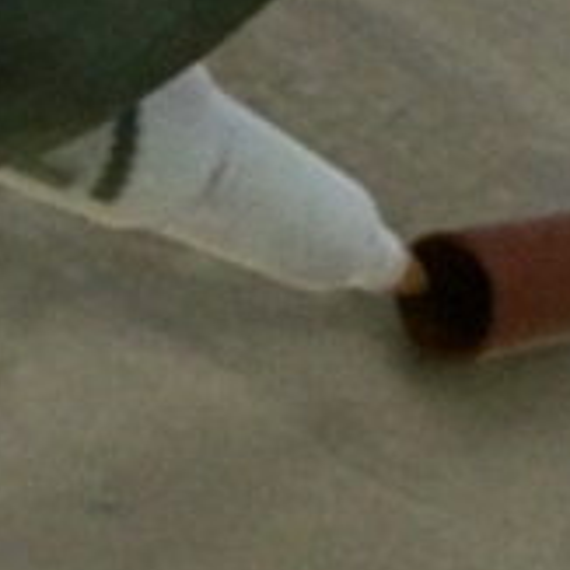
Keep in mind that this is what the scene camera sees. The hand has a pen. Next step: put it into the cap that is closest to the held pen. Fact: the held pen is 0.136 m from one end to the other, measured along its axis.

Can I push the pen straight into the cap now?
No. Swing the pen's back end 16° toward the bottom of the picture and 19° further from the camera, pivoting on its leading end. Then guide it straight in.
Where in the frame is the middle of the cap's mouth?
(445, 298)
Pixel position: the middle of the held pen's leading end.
(419, 283)
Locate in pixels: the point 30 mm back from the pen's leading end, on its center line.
(205, 170)
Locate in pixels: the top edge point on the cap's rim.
(433, 240)
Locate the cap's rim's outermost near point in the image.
(491, 289)
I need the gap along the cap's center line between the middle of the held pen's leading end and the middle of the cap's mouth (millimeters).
4 mm
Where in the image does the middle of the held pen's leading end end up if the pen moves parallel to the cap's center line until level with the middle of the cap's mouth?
(450, 278)
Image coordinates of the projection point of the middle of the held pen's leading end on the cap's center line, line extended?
(415, 304)
